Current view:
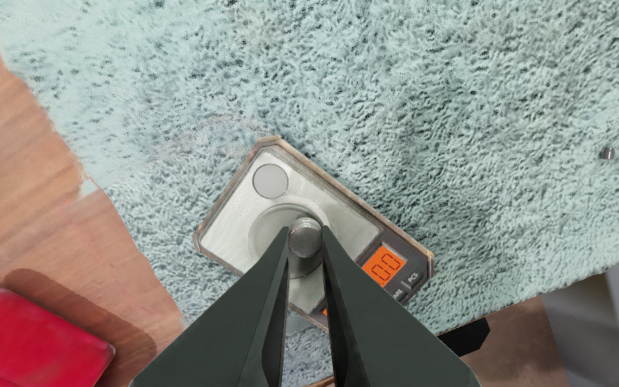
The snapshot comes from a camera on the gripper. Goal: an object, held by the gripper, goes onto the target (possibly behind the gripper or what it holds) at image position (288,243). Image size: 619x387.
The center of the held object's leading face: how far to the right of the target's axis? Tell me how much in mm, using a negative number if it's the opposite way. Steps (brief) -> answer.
Leading end at (305,232), target at (288,243)
Gap along the axis ≈ 8.9 mm
Pushed straight on, it lands at (305,226)
Its miss has a component of 15.4 px to the right
Scale that way ≈ 1.78 px/mm
Offset = 15.4 / 1.78 = 8.7 mm
Answer: 8.7

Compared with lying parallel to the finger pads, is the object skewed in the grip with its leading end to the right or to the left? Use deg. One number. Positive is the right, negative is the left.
0

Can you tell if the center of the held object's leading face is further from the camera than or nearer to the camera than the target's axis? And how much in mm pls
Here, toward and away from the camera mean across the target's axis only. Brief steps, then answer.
Leading end at (305,232), target at (288,243)
Gap along the axis ≈ 8.9 mm
Pushed straight on, it lands at (305,226)
Its miss has a component of 19.0 px nearer to the camera
Scale that way ≈ 1.67 px/mm
Offset = 19.0 / 1.67 = 11.4 mm
Answer: 11.4 mm nearer

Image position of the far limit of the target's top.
(284,279)

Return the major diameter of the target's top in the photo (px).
81

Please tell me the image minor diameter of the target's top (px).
74

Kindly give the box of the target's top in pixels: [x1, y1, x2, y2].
[247, 204, 328, 279]

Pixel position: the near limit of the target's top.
(292,204)

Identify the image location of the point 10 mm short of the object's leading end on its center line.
(305,241)

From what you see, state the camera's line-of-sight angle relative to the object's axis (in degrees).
26

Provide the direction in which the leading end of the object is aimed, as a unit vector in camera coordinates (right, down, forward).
[-0.01, -0.28, 0.96]

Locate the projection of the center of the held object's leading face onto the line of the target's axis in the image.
(286,250)
